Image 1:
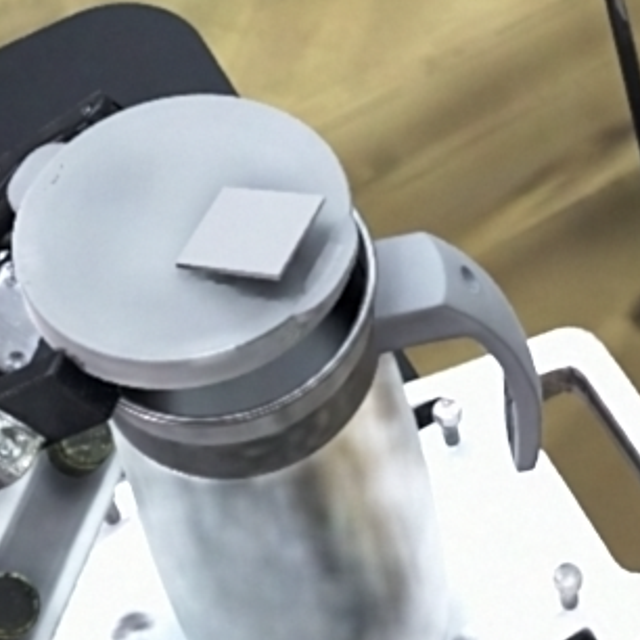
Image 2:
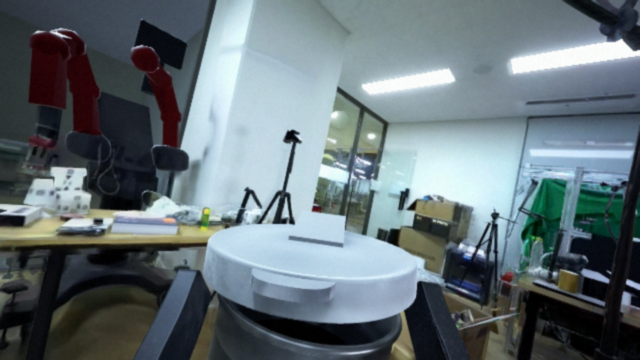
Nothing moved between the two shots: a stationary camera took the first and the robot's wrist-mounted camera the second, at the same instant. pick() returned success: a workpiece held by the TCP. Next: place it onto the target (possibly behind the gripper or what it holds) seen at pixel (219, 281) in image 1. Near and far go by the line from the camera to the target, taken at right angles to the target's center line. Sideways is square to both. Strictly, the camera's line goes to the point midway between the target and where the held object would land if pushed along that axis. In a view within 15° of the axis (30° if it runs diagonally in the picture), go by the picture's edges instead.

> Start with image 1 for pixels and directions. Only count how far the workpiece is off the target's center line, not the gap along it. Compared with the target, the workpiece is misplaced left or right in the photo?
Left

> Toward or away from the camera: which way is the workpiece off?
Away from the camera

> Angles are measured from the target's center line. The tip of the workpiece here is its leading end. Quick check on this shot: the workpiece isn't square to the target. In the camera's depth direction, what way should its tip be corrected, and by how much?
Away from the camera, 4°

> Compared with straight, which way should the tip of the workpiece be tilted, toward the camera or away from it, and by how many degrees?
Away from the camera, 4°

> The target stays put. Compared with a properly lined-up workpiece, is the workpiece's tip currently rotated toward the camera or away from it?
The tip is rotated 4° toward the camera.

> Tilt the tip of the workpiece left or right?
Right

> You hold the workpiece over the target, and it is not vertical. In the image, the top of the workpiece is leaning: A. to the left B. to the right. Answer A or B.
B

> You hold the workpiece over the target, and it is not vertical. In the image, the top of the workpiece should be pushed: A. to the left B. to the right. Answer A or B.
A
